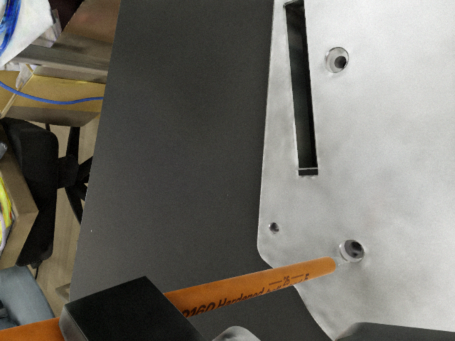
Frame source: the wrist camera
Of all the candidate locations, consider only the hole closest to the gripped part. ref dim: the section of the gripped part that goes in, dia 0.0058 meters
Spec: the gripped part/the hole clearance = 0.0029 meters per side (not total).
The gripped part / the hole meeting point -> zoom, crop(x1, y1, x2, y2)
crop(290, 240, 390, 340)
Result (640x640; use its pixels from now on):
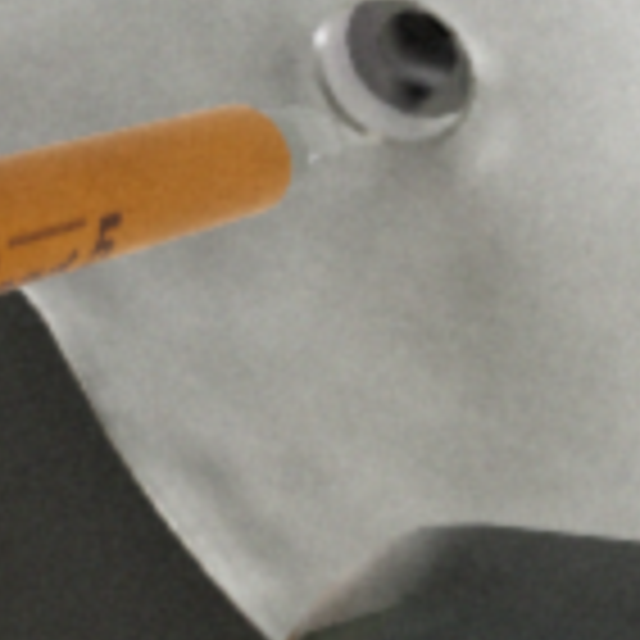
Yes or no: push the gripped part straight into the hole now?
No. Swing the gripped part's tail end 8° right and 9° down in the image, pivoting on its leading end. Then guide it straight in.
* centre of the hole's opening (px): [392, 70]
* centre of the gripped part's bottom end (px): [314, 139]
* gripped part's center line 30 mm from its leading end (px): [104, 195]
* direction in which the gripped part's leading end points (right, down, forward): [0.69, 0.07, 0.72]
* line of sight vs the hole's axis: 25°
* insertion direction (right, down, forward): [0.60, -0.09, 0.79]
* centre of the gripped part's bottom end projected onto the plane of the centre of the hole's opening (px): [393, 68]
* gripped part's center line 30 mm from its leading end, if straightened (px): [156, 280]
